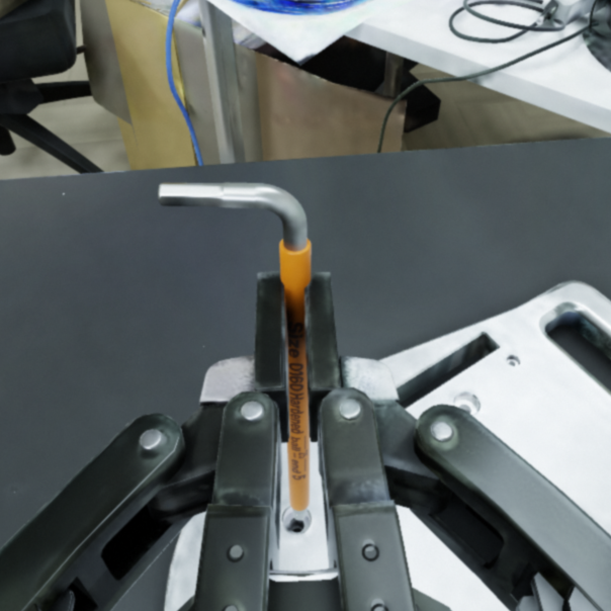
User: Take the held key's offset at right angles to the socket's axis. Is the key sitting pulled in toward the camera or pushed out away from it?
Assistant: Pulled in toward the camera, 10 mm.
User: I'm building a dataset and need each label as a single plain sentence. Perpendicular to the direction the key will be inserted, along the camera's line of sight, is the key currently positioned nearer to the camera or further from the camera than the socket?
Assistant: It is positioned nearer to the camera.
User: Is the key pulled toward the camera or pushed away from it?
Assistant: pulled
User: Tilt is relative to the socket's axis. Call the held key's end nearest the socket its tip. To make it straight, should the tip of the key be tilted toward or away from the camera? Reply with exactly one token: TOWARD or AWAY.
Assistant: AWAY
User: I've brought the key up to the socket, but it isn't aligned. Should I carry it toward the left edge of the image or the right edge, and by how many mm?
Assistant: The left edge, 1 mm
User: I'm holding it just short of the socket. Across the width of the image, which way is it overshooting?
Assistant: To the right.
